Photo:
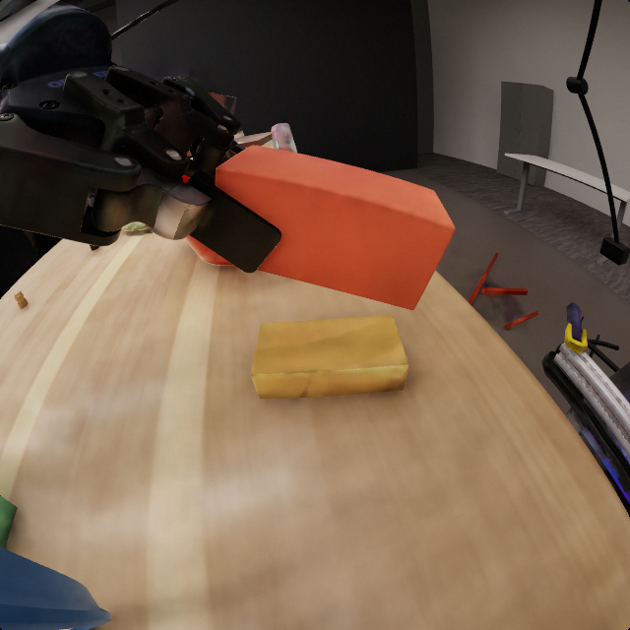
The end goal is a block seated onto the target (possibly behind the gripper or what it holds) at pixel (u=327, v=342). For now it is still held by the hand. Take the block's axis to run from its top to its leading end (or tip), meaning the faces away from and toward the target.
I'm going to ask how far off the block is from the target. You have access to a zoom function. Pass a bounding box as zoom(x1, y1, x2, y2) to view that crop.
zoom(150, 80, 520, 450)
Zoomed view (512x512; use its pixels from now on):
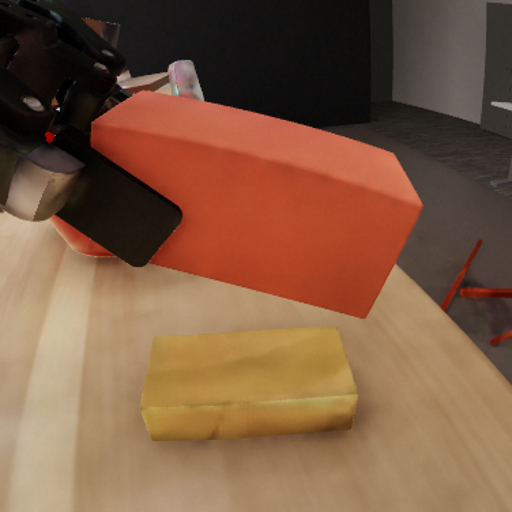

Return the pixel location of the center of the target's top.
(246, 363)

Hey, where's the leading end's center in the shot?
(235, 248)

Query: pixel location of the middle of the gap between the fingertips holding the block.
(179, 208)

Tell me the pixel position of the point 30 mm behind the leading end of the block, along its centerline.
(258, 154)

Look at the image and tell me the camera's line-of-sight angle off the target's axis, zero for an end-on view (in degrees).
48°

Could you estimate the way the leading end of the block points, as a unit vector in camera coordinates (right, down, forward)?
[-0.19, 0.71, 0.68]

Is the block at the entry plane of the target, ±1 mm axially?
No

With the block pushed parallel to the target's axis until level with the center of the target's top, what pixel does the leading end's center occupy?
(245, 363)

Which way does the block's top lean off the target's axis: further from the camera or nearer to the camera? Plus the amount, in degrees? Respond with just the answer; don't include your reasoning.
Nearer, 7°

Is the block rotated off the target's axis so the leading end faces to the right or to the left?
Left

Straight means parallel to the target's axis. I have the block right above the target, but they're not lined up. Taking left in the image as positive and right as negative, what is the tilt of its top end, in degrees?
-16°

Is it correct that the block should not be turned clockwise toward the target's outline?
Yes

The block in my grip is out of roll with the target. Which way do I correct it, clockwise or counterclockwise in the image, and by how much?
Counterclockwise, by 8°.
